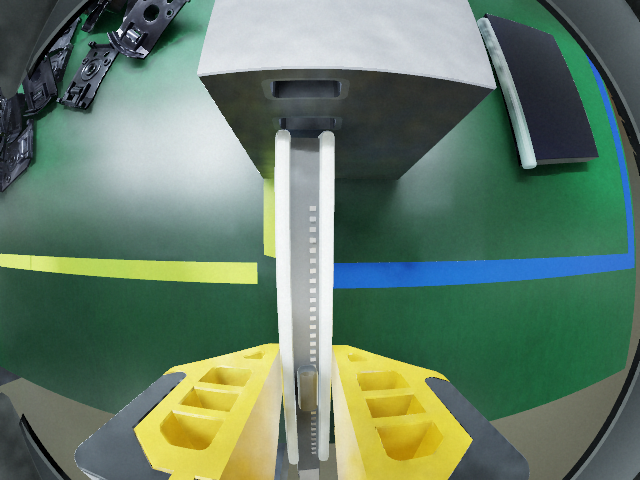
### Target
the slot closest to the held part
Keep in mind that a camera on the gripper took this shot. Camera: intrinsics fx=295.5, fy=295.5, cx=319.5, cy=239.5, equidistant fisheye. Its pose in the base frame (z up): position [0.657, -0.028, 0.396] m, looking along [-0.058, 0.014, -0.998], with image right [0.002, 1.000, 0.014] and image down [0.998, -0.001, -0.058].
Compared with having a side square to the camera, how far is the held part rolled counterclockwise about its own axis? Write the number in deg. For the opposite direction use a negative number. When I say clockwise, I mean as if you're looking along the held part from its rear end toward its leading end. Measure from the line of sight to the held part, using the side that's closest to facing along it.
-7.3
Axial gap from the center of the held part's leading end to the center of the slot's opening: 4.8 mm
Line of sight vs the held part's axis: 78.5°

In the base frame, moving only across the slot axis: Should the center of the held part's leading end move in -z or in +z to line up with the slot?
-z

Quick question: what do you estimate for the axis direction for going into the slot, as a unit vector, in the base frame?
[-1.00, 0.00, 0.00]
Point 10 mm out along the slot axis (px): [307, 155]
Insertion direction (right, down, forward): [0.00, -1.00, 0.06]
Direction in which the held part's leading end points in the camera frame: [0.00, -0.99, -0.17]

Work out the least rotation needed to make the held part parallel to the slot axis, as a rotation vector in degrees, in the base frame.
[0, -13, 0]

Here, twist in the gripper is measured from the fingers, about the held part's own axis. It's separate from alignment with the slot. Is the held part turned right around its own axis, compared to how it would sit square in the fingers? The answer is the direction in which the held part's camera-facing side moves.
Yes

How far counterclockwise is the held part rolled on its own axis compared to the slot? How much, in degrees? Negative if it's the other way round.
-9.3
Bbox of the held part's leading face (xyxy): [275, 128, 335, 134]
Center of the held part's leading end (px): [304, 131]
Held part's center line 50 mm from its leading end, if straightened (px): [303, 323]

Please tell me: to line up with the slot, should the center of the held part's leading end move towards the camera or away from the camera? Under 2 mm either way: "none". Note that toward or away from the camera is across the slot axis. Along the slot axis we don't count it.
Away

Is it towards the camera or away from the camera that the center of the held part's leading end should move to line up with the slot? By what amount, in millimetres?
Away, 4.9 mm
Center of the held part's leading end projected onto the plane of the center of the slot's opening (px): [304, 115]

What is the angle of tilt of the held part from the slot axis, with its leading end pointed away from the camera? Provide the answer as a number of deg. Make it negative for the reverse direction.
-12.9

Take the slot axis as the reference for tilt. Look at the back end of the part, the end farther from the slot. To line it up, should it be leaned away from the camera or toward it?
Toward it
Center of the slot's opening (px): [307, 123]
